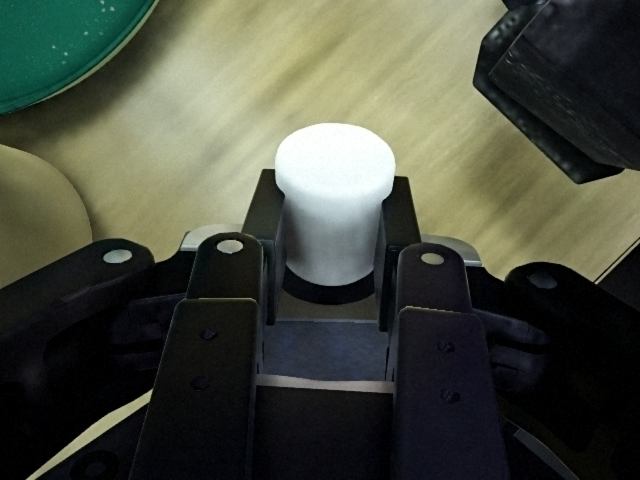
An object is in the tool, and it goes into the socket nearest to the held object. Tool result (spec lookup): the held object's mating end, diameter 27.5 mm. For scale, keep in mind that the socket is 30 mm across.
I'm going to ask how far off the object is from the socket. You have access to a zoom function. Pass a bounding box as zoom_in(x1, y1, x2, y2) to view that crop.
zoom_in(200, 60, 540, 400)
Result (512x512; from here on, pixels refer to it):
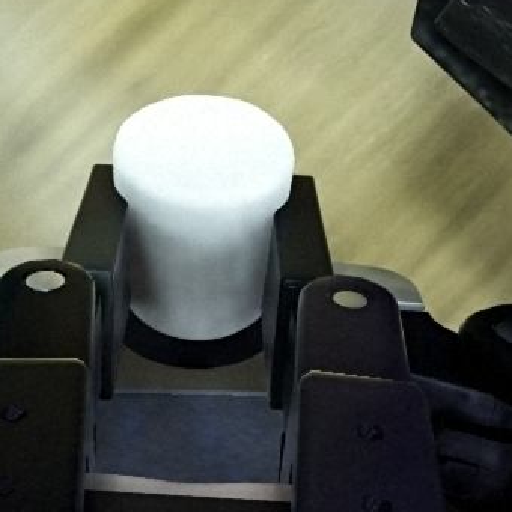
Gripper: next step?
Tilt the object's tail end 16.1 deg farther from the camera, pivoting on its leading end. Shift the object 4.6 mm farther from the camera. Then guide it straight in.
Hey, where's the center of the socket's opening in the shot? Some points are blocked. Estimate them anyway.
(193,323)
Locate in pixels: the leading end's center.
(196,289)
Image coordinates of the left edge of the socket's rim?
(113,318)
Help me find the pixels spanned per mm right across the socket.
5.3
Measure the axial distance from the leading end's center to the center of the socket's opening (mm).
10.0 mm
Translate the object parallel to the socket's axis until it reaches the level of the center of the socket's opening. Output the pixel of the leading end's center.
(193,336)
